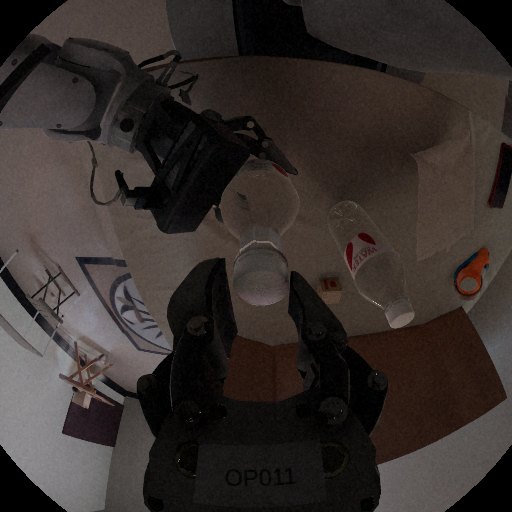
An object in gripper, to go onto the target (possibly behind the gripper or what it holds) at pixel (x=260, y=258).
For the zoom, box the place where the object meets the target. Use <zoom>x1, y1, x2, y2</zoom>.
<zoom>220, 200, 320, 300</zoom>
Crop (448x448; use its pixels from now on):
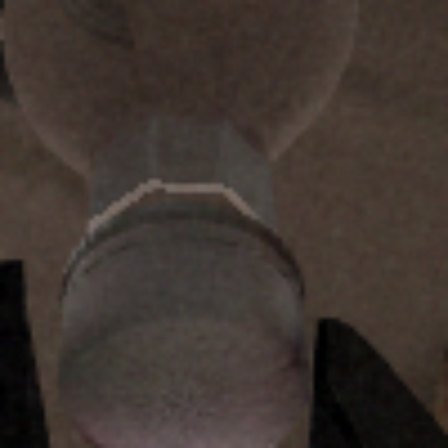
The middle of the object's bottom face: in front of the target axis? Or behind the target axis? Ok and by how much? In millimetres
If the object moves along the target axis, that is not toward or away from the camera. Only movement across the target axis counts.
behind, 4.9 mm
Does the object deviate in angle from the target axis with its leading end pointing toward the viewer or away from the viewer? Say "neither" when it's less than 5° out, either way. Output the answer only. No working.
neither
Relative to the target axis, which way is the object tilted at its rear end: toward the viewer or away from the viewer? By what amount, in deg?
away, 2°
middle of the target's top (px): [179, 260]
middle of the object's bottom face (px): [182, 297]
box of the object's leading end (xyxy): [61, 202, 303, 377]
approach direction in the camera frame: [0.02, -0.63, 0.77]
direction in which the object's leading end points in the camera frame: [0.01, -0.66, 0.75]
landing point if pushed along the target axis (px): [182, 287]
